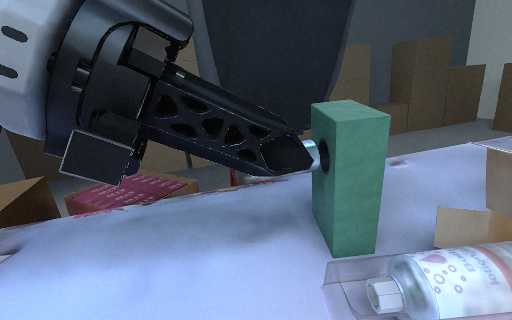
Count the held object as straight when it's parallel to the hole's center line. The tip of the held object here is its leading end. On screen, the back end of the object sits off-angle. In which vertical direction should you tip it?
Up
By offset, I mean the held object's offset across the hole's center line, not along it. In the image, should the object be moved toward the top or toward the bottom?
Bottom
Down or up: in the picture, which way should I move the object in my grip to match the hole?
down
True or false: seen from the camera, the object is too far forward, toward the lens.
True
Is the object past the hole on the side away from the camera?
No
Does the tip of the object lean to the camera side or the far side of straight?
It leans to the far side, by 14°.
